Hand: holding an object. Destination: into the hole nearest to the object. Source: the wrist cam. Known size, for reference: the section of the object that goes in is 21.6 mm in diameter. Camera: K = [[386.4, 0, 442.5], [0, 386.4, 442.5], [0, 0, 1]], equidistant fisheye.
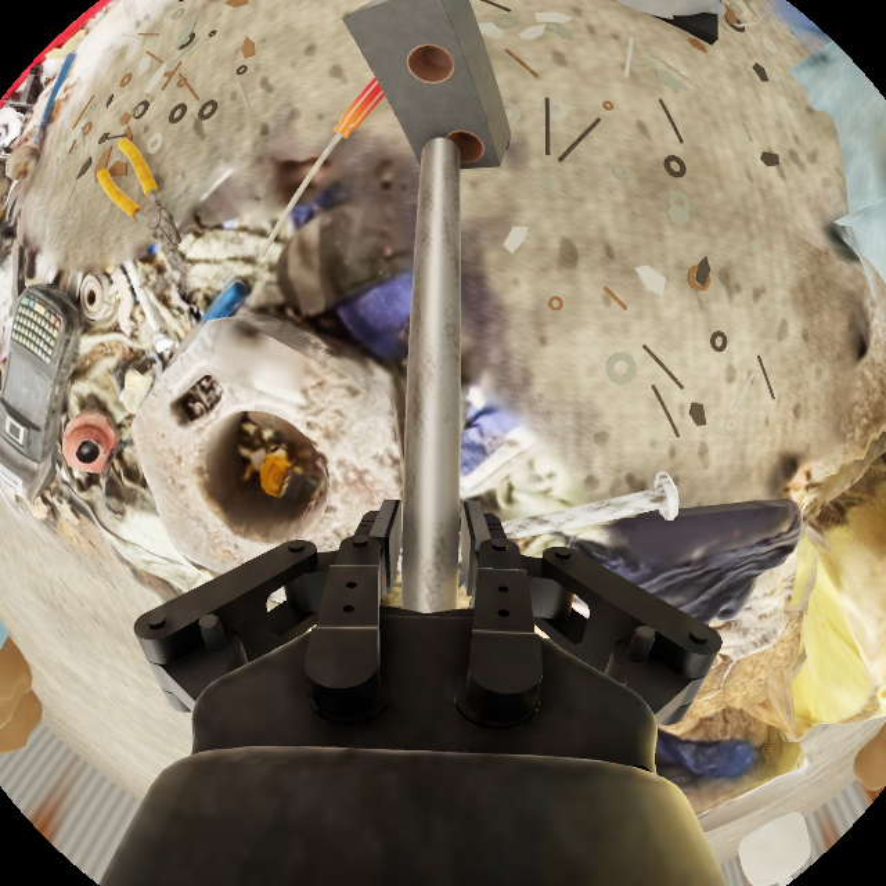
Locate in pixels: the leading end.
(441, 150)

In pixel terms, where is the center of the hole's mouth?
(463, 147)

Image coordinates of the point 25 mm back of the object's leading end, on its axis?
(440, 175)

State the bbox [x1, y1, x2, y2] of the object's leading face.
[423, 137, 458, 163]

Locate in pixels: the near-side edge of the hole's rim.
(470, 133)

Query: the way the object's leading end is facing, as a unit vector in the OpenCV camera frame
[0.02, -0.99, 0.17]

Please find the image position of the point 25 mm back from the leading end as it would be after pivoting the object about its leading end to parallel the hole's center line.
(429, 173)

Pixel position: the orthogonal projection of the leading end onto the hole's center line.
(461, 151)

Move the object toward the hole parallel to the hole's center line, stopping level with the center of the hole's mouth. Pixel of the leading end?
(443, 145)

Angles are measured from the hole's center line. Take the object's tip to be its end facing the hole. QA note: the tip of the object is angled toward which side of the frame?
Left

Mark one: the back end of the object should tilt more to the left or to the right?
left

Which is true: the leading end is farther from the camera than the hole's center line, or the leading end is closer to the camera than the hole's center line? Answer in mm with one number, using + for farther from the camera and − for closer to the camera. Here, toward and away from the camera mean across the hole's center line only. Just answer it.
5

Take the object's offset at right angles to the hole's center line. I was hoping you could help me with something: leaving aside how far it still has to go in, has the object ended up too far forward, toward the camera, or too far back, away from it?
back

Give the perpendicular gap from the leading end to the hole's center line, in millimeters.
12
